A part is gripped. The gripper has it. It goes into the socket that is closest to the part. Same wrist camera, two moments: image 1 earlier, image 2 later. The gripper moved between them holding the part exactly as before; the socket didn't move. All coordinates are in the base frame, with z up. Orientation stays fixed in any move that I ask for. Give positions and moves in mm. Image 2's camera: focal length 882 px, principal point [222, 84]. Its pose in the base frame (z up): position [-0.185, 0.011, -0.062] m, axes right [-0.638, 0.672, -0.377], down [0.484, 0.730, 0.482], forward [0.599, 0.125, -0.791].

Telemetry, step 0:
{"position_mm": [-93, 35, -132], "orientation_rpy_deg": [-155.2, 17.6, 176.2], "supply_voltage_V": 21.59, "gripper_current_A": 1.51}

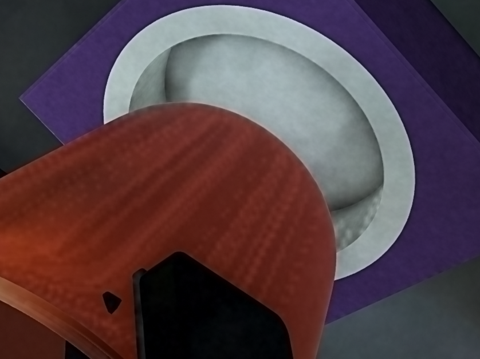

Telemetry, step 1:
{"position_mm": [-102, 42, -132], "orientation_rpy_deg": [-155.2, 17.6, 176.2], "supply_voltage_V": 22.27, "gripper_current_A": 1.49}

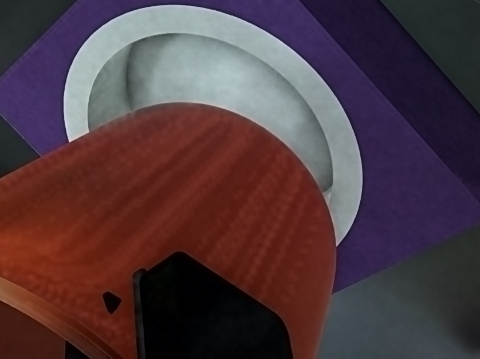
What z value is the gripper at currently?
-132
